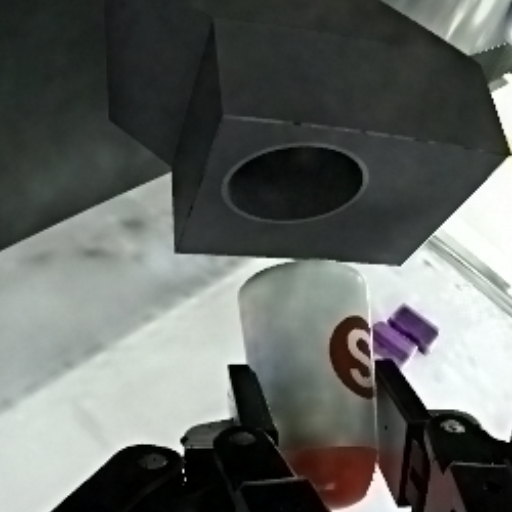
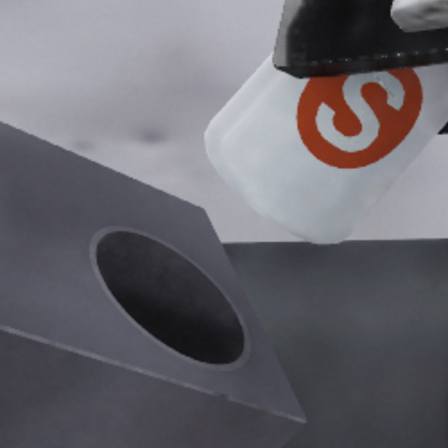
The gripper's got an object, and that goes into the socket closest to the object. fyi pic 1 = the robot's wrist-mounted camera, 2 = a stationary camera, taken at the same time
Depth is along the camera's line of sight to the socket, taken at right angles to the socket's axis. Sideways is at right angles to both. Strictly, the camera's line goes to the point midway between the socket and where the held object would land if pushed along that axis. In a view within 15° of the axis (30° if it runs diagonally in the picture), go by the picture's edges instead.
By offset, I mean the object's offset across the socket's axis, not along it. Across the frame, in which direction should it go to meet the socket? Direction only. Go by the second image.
left

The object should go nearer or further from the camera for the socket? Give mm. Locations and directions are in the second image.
Nearer, 1.6 mm.

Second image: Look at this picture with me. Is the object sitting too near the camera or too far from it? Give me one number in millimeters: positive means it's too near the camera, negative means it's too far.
-1.6 mm

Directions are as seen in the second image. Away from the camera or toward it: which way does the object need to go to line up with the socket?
toward
